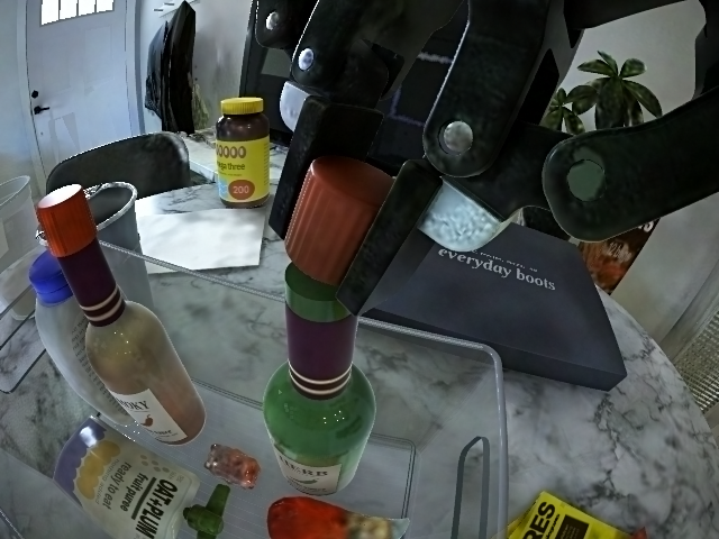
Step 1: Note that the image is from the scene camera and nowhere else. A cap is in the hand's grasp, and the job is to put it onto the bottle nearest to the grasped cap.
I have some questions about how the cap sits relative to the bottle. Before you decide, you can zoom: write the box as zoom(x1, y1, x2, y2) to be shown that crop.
zoom(240, 140, 470, 370)
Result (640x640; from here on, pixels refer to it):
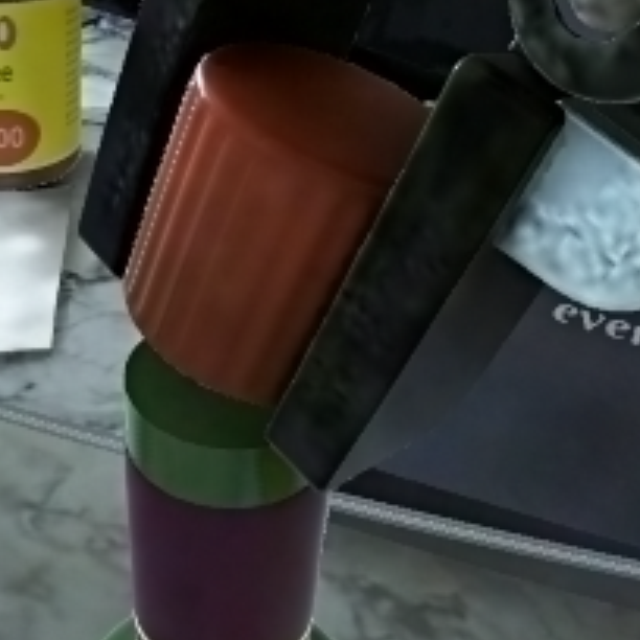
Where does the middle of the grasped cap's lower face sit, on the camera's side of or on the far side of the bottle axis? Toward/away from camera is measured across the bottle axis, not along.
far side
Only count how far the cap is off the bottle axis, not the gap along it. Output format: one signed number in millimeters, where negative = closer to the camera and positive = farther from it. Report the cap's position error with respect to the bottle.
1
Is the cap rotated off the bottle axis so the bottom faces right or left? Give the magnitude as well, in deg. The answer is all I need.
left, 16°
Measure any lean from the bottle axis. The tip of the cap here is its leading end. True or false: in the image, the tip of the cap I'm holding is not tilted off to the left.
False
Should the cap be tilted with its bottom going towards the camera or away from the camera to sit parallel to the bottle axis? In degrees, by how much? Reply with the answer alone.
towards, 3°
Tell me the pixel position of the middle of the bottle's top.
(232, 373)
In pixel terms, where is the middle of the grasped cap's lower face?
(250, 313)
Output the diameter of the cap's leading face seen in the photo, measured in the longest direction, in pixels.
262 px
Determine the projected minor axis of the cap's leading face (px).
157 px
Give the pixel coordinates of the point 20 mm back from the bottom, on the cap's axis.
(335, 126)
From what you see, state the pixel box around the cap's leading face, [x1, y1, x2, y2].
[122, 233, 370, 411]
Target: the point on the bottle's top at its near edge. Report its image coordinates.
(227, 450)
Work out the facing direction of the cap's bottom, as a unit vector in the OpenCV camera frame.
[-0.38, 0.71, 0.59]
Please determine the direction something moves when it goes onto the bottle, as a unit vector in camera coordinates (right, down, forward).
[-0.11, 0.78, 0.61]
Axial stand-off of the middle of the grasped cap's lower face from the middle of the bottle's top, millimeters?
6 mm
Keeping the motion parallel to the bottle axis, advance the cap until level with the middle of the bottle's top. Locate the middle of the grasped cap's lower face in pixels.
(246, 368)
